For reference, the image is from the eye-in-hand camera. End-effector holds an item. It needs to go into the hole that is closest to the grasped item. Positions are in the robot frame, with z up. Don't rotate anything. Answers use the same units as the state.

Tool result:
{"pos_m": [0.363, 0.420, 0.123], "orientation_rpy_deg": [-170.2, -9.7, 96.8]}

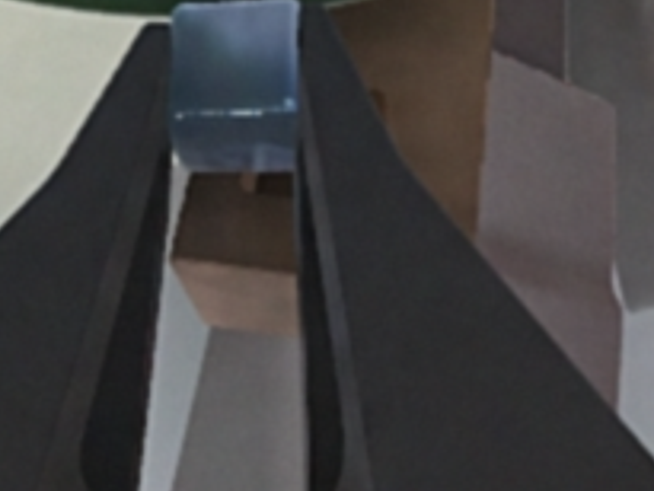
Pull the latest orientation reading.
[-170.2, -9.7, 96.8]

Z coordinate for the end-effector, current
0.123 m
